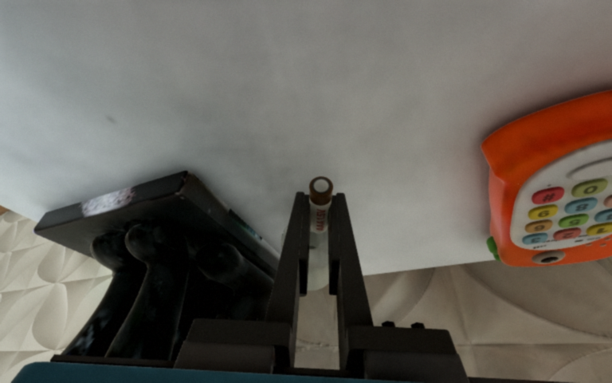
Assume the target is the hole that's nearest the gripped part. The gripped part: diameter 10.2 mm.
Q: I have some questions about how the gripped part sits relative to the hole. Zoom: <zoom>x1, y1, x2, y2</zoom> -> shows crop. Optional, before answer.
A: <zoom>260, 170, 370, 280</zoom>
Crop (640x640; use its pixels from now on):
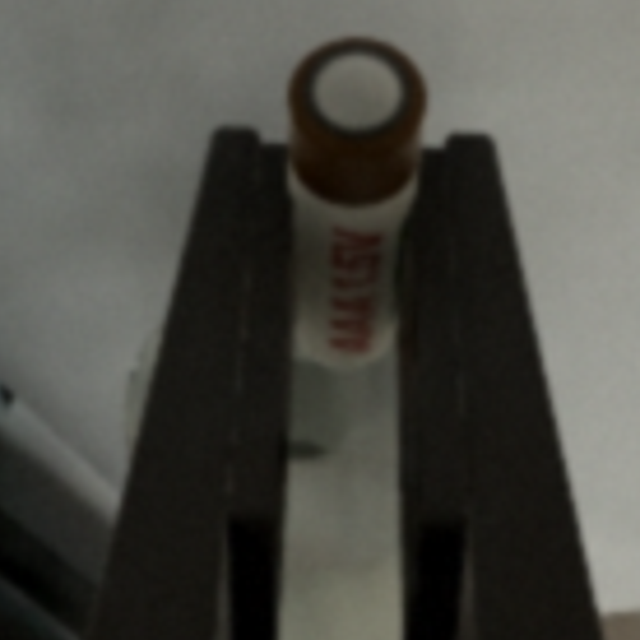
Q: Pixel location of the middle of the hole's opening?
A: x=298, y=408
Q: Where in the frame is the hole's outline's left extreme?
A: x=242, y=404
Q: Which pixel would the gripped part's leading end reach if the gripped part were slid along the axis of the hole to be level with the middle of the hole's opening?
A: x=339, y=379
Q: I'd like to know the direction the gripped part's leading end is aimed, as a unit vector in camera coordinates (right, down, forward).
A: [0.02, 0.49, 0.87]
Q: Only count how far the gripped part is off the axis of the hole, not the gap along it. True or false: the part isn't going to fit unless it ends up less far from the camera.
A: True
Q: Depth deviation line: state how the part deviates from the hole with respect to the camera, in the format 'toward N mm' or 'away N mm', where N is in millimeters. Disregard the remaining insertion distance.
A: away 3.6 mm
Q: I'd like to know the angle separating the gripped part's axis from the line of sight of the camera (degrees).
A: 23°
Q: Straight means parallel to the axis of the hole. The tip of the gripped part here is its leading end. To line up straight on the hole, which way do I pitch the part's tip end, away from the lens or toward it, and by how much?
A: Toward the lens, 9°
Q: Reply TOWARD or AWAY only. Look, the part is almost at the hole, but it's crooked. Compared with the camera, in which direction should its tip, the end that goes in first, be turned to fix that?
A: TOWARD
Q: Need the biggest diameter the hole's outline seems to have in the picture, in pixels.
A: 113 px
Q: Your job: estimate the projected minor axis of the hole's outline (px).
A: 100 px
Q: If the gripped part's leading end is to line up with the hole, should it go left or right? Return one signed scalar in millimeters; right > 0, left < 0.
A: -3.9
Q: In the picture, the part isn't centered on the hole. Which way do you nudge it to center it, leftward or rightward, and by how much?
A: Leftward, 3.9 mm
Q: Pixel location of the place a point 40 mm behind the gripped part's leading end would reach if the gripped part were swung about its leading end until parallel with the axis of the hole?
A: x=366, y=46
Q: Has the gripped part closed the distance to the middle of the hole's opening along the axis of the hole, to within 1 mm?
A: No
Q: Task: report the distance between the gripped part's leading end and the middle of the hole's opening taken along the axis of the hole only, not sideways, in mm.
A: 11.6 mm
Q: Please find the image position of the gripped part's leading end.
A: x=344, y=319
